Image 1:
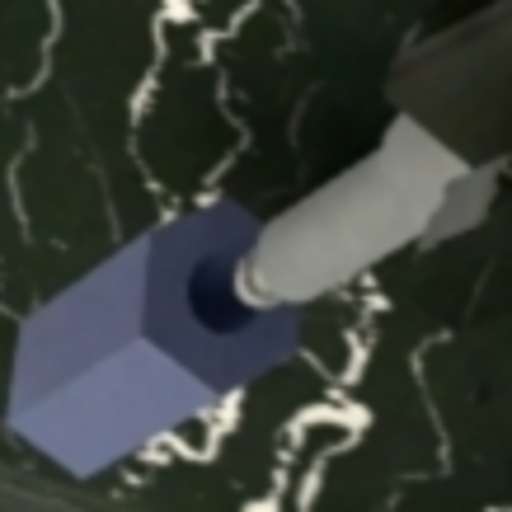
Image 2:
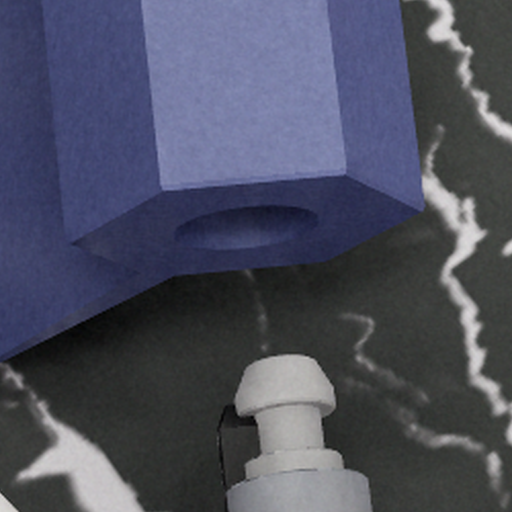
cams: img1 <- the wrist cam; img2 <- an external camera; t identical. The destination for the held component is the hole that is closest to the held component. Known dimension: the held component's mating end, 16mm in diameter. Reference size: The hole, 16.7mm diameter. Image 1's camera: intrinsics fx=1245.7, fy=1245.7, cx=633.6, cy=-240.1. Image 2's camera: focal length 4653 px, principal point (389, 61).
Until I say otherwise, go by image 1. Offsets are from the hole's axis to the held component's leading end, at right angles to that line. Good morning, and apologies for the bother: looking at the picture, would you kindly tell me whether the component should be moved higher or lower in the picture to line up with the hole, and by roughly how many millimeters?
Higher, by 2 mm
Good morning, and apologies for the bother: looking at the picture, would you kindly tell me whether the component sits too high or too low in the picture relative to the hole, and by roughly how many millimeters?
Too low, by 2 mm
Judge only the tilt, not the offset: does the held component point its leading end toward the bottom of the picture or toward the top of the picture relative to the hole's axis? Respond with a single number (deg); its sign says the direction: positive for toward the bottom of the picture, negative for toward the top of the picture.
-0.1
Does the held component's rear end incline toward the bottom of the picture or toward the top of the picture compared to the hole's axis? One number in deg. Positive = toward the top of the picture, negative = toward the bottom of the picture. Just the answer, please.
-0.1
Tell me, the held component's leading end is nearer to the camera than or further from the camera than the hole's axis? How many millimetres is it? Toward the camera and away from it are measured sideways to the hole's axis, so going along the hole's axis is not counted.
nearer, 7 mm
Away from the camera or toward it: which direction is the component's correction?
Away from the camera.
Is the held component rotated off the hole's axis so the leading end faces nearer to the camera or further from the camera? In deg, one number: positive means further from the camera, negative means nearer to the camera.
1.0
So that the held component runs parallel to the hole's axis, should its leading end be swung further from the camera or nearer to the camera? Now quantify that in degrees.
nearer, 1.0 deg
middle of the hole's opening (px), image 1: (225, 292)
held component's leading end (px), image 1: (252, 284)
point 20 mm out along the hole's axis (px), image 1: (280, 256)
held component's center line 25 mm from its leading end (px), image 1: (327, 237)
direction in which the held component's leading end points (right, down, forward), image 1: [-0.69, 0.54, 0.48]
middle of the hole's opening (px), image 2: (246, 227)
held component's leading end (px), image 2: (280, 364)
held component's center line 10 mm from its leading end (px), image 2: (290, 451)
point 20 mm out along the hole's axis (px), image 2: (265, 399)
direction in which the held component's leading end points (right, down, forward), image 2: [-0.12, -0.94, 0.32]
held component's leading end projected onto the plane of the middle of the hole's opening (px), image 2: (262, 209)
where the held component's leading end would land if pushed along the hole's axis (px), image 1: (203, 316)
